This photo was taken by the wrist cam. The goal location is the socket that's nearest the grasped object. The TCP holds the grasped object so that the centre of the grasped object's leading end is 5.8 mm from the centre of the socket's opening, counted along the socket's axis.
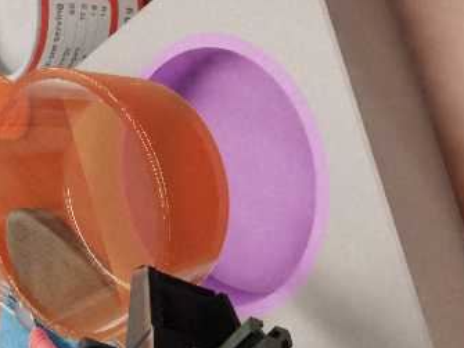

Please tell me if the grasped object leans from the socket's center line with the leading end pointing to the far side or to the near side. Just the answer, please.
far side
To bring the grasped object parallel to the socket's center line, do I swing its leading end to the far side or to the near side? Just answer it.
near side
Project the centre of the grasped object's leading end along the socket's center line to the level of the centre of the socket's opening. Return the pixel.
(150, 190)
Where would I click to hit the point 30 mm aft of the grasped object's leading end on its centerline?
(77, 206)
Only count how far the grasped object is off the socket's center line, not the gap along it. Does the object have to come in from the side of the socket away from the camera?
Yes
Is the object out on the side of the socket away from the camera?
Yes
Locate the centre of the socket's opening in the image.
(203, 182)
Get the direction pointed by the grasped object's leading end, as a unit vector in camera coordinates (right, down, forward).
[0.62, -0.18, 0.77]
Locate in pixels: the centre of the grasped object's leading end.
(138, 193)
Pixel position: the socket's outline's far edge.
(126, 196)
